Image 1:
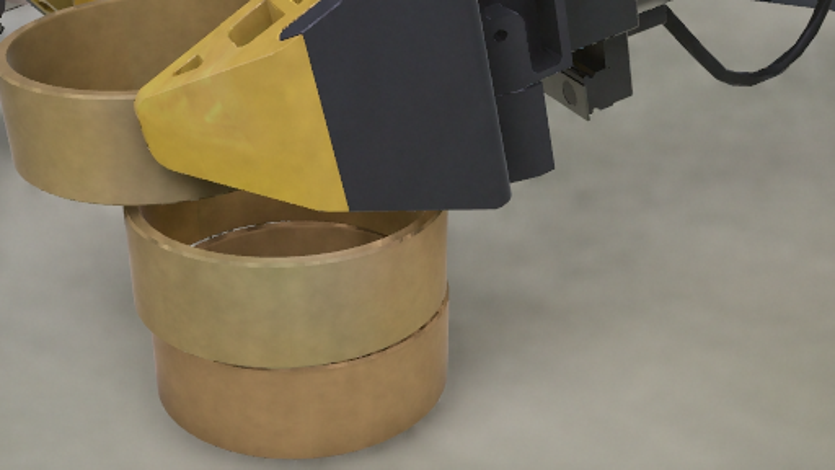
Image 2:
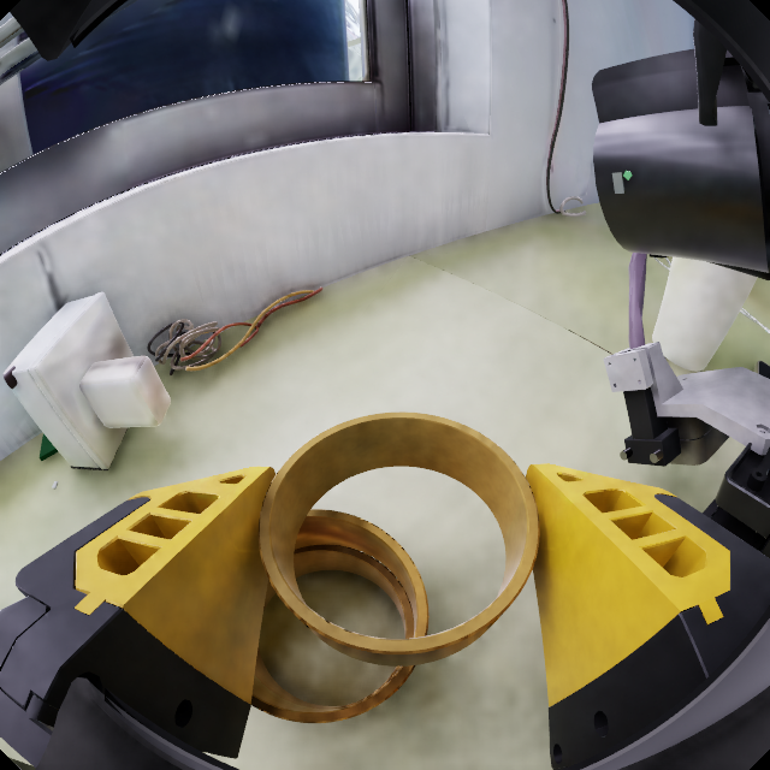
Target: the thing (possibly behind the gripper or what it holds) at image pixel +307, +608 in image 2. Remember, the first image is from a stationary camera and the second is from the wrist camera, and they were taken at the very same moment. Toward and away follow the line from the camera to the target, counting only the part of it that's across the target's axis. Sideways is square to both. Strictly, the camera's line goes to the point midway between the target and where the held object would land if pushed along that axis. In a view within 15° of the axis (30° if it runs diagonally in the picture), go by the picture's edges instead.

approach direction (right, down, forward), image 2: [0.04, 0.74, 0.67]
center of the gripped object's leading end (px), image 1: (172, 136)
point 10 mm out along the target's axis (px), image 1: (285, 143)
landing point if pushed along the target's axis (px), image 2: (399, 555)
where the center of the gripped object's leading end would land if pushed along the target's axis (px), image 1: (174, 155)
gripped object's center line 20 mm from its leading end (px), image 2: (398, 516)
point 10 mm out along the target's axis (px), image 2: (298, 600)
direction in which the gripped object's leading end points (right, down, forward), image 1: [0.03, 0.88, 0.48]
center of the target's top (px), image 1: (287, 187)
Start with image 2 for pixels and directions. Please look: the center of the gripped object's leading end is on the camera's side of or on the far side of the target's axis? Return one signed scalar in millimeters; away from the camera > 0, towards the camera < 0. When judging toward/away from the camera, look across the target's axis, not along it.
+6.0
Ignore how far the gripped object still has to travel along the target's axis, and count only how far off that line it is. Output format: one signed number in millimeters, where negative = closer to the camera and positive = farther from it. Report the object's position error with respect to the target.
6.0
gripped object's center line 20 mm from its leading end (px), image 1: (160, 51)
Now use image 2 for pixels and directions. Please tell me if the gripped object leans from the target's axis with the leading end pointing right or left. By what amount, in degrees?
left, 1 degree
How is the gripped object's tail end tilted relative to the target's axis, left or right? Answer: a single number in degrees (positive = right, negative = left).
+1
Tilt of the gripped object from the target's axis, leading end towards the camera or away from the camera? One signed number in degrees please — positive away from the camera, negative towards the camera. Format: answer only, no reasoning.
-3
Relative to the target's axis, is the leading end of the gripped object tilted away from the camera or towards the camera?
towards
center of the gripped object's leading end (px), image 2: (399, 550)
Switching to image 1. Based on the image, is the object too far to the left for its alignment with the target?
Yes
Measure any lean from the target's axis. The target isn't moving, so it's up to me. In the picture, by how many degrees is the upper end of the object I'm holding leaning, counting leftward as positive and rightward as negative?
3°
